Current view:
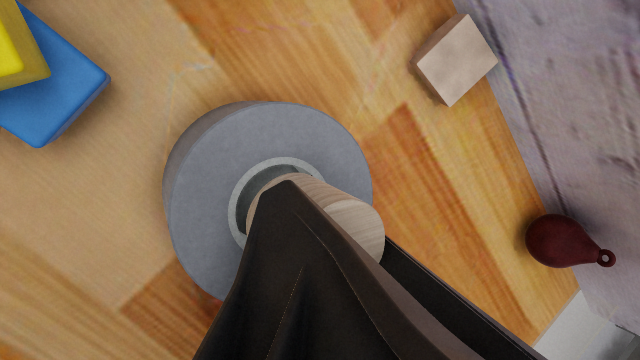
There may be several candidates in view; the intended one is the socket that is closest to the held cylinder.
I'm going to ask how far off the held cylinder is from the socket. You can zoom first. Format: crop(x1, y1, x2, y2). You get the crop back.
crop(180, 110, 370, 300)
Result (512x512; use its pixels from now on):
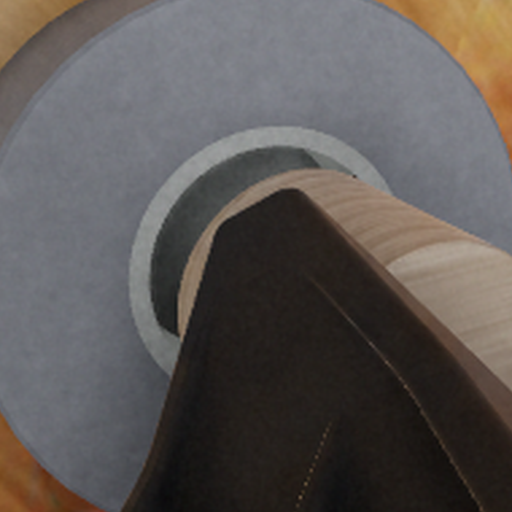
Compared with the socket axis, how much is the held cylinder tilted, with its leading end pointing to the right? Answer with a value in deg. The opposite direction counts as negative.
-8
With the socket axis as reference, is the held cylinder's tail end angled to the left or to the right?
Right
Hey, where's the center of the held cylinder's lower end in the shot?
(296, 291)
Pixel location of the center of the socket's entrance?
(275, 270)
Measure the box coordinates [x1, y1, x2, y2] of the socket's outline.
[150, 147, 389, 390]
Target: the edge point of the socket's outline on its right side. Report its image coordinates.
(389, 256)
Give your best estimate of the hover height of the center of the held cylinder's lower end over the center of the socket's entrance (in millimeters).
9.2 mm
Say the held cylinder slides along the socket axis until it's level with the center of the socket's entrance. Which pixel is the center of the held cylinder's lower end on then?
(271, 271)
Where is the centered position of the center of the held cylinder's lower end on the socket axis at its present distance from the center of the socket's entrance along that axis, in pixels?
(299, 290)
